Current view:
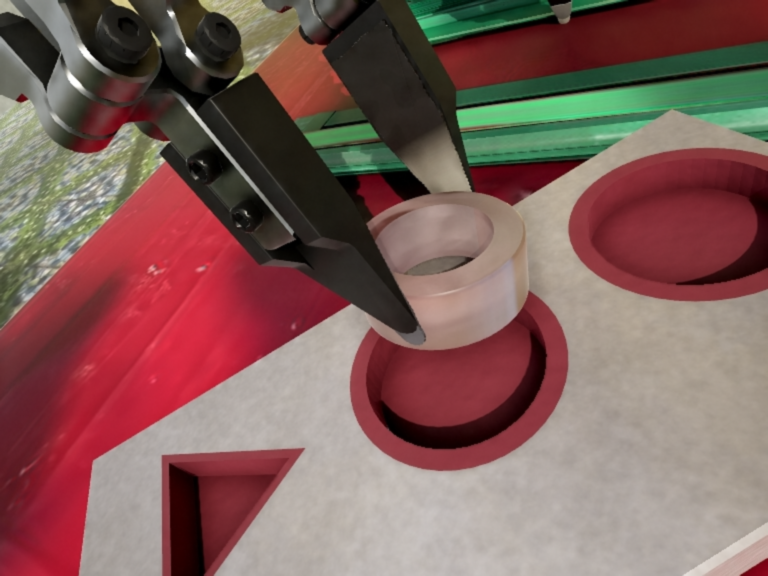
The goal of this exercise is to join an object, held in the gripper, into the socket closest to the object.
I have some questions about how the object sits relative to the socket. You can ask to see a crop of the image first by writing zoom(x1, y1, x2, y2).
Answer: zoom(230, 176, 630, 576)
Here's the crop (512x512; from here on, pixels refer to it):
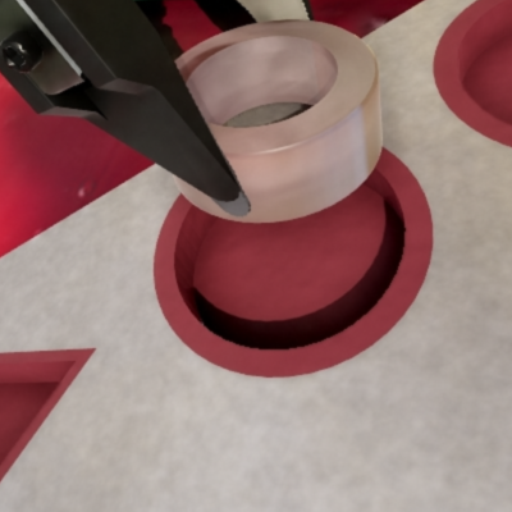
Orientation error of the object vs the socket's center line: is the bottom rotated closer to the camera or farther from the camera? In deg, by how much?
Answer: closer, 5°
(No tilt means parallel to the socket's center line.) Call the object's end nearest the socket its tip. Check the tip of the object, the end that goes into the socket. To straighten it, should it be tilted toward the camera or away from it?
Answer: Away from it
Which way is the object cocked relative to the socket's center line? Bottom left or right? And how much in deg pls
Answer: left, 9°
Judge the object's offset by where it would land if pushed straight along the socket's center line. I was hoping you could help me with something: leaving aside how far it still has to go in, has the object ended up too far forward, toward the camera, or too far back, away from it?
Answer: back
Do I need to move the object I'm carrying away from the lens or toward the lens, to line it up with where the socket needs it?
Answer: I need to move it toward the lens.
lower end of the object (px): (273, 145)
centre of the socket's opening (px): (281, 234)
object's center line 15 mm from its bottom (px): (260, 84)
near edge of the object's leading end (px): (311, 216)
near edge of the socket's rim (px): (328, 338)
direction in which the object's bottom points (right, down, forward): [0.24, 0.75, 0.62]
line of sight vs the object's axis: 50°
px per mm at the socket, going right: 5.4
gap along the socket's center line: 4.7 mm
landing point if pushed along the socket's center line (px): (279, 159)
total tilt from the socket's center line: 10°
